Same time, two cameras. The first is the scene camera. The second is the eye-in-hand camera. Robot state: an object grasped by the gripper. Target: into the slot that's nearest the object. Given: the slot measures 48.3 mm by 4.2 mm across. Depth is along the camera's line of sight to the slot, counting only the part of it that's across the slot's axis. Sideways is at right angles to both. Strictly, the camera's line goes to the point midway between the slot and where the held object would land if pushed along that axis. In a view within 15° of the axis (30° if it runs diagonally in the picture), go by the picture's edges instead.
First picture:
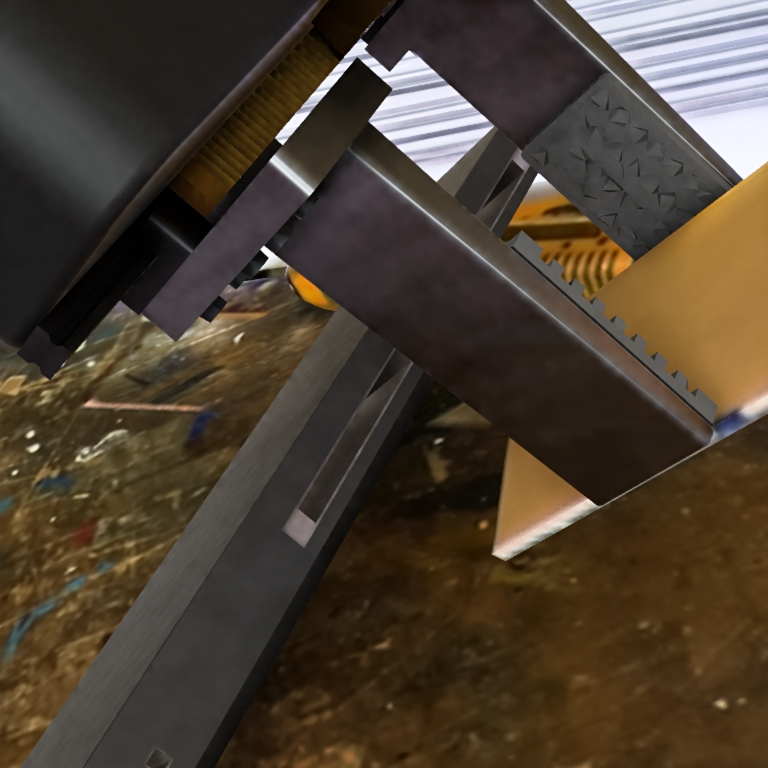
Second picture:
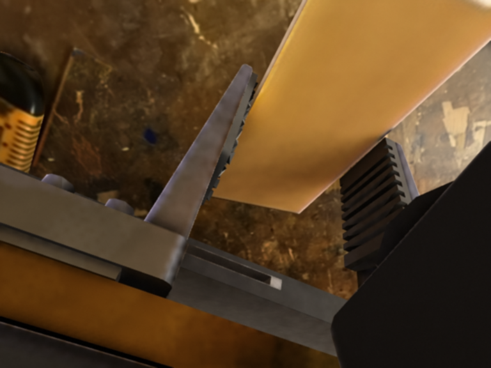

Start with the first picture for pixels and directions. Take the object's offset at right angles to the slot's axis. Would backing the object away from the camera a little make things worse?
Yes
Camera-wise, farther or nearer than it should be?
Farther
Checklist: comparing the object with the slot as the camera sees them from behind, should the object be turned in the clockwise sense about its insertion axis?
Yes
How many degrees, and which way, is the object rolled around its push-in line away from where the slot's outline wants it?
15° counterclockwise.
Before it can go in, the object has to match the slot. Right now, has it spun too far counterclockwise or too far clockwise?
counterclockwise
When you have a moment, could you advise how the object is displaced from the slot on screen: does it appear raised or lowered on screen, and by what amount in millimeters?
Lowered, 20 mm
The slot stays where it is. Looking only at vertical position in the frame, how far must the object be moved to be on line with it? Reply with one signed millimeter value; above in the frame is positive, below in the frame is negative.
+20 mm
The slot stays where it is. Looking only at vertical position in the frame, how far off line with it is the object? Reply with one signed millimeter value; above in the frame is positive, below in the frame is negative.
-20 mm
